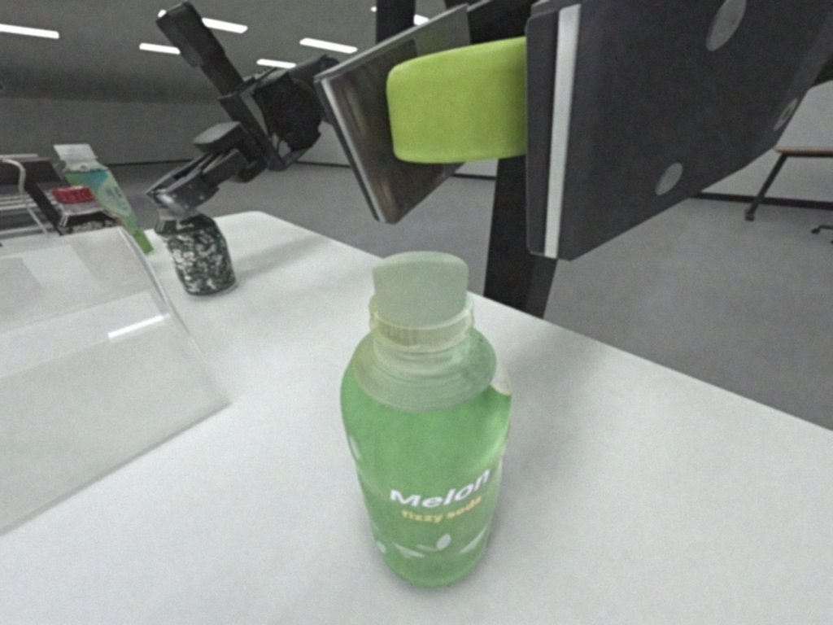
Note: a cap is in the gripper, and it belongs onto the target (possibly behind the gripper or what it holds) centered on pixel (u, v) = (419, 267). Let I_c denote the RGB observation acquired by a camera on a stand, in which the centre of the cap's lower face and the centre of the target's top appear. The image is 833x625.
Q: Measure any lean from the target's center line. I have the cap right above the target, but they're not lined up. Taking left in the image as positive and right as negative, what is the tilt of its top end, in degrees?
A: 5°
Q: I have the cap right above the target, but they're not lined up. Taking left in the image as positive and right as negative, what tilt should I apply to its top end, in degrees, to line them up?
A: -5°
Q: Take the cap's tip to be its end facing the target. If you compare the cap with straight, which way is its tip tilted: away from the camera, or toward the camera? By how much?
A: Away from the camera, 6 degrees
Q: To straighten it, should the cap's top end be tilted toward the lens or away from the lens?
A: Away from the lens, 6 degrees.
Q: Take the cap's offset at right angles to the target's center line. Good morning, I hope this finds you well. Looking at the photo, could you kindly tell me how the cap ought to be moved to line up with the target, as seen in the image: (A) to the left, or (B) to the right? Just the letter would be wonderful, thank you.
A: A
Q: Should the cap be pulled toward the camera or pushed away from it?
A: pushed
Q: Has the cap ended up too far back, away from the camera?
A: No
